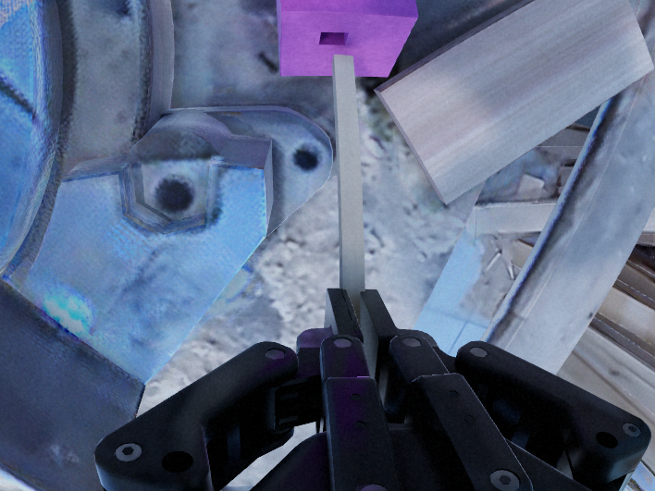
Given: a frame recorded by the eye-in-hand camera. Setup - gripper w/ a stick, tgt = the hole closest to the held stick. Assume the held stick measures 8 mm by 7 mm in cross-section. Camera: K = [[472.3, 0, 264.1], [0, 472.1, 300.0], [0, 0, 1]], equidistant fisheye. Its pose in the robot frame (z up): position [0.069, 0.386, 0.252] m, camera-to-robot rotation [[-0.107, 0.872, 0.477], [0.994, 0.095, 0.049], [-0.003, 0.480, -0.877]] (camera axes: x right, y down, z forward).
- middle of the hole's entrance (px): (333, 38)
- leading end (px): (342, 59)
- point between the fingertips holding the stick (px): (350, 313)

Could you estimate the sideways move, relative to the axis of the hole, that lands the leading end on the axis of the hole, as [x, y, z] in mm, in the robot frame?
[-2.2, -4.2, 5.1]

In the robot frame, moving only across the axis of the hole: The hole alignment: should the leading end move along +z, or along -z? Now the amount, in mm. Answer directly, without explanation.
5.1 mm +z

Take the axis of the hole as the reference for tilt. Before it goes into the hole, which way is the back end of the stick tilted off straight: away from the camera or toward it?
The back end is tilted 7° toward the camera.

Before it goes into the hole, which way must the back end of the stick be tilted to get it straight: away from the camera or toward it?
The back end must be tilted 7° away from the camera.

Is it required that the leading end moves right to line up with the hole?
no

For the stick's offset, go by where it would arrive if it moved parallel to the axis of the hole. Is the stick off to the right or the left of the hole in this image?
The right

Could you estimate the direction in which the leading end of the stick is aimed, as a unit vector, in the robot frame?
[-0.82, -0.08, -0.57]

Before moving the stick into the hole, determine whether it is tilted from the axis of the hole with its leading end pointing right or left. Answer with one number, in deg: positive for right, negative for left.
1

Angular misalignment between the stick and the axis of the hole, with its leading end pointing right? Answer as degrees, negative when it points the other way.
1

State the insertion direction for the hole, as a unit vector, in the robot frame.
[-0.87, -0.13, -0.48]

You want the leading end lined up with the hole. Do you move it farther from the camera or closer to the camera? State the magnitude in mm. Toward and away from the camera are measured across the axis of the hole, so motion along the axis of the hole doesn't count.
6.4 mm closer

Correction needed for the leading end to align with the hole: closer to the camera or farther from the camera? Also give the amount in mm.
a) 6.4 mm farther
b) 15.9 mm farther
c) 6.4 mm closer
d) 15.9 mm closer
c
